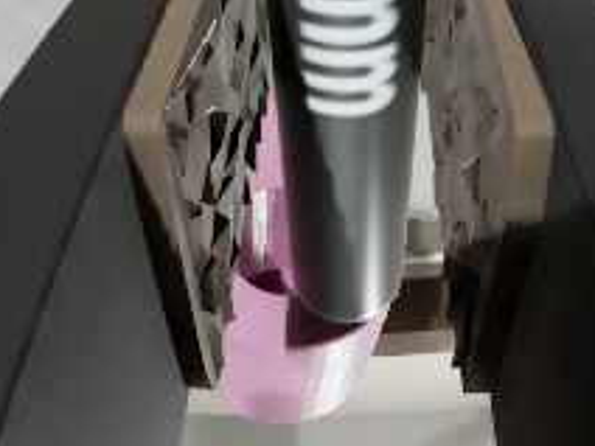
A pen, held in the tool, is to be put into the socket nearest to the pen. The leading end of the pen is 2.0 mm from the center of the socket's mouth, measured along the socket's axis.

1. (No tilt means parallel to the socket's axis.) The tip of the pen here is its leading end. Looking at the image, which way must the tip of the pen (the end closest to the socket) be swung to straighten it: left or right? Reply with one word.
left

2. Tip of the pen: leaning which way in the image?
Right

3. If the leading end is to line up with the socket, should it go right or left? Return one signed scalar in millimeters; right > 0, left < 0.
-9.9

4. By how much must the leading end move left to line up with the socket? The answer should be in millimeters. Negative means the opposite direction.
9.9

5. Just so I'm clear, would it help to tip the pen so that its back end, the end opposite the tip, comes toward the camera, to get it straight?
Yes

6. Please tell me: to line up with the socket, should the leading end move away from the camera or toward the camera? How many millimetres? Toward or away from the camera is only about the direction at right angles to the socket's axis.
6.8 mm away

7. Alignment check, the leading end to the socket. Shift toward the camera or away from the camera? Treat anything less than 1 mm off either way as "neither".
away
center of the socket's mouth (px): (286, 239)
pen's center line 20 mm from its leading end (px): (347, 198)
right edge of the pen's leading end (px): (399, 285)
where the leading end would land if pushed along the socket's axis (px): (345, 287)
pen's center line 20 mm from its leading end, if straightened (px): (363, 213)
